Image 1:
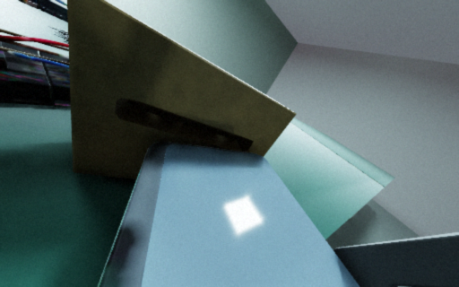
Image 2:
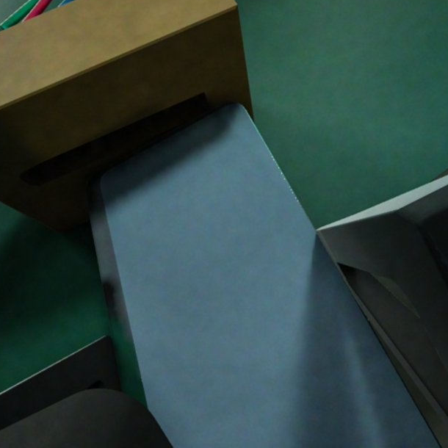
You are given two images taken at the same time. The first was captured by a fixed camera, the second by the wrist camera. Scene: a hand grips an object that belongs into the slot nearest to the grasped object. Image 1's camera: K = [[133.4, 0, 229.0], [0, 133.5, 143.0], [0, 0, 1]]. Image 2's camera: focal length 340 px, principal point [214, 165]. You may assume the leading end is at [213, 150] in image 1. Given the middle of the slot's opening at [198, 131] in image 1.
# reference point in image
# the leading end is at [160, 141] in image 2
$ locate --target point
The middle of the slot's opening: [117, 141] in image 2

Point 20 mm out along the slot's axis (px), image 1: [201, 152]
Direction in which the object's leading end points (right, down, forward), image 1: [-0.26, -0.56, 0.79]
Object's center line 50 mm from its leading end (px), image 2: [197, 243]
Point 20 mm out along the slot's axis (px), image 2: [128, 180]
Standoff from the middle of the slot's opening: 0.5 mm
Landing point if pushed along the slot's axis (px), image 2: [159, 140]
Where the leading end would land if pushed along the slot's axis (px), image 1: [213, 150]
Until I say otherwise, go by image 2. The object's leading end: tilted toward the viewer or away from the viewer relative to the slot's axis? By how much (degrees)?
Away, 1 deg
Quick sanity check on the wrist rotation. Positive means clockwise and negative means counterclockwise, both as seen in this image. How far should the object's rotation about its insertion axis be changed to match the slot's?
8°
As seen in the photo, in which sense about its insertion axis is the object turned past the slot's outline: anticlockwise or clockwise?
anticlockwise
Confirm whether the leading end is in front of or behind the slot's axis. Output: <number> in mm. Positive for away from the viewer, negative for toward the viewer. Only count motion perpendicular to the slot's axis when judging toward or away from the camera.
7.7
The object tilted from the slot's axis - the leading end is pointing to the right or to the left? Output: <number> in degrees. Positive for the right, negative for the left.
0
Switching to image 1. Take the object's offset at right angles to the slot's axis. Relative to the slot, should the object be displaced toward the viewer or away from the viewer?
Toward the viewer
